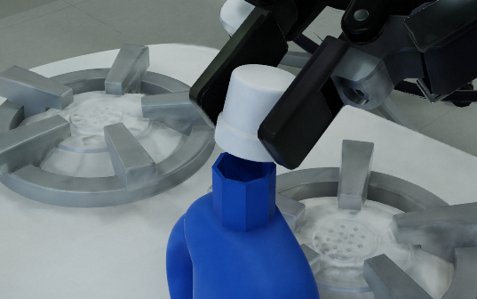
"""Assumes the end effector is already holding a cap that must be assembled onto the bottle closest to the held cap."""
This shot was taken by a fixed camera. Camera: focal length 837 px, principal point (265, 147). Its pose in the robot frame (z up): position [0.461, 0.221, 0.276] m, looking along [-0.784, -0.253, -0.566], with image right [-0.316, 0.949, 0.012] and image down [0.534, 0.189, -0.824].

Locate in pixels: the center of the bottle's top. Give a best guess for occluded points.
(244, 165)

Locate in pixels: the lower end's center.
(254, 143)

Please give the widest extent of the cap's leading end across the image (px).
80

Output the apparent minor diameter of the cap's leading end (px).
33

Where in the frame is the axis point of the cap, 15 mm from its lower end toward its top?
(262, 100)

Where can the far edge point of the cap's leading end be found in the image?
(253, 127)

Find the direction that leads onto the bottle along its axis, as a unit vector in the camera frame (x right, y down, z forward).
[-0.01, 0.82, 0.57]

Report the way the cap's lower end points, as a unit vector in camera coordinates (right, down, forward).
[-0.18, 0.89, 0.42]

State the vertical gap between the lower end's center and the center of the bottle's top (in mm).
5.9

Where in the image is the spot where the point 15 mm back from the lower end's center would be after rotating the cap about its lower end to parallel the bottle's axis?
(254, 103)

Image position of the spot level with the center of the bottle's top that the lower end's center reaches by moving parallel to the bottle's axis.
(254, 159)

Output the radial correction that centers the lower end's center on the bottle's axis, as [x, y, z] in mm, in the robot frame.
[4.4, -1.8, 0.0]

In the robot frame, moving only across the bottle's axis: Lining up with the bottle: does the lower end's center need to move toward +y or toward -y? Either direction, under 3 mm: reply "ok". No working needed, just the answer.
ok

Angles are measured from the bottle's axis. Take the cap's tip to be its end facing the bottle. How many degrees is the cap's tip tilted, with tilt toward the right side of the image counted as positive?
-10°

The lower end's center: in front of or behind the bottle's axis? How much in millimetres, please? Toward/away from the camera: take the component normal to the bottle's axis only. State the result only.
3.6 mm behind

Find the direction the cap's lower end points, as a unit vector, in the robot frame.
[0.21, -0.10, -0.97]

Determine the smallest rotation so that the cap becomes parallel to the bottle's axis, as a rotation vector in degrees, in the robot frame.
[6, 12, 0]

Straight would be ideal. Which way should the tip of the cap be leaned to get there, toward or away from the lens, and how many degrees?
Away from the lens, 9°

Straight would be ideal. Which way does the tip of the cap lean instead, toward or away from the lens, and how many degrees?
Toward the lens, 9°
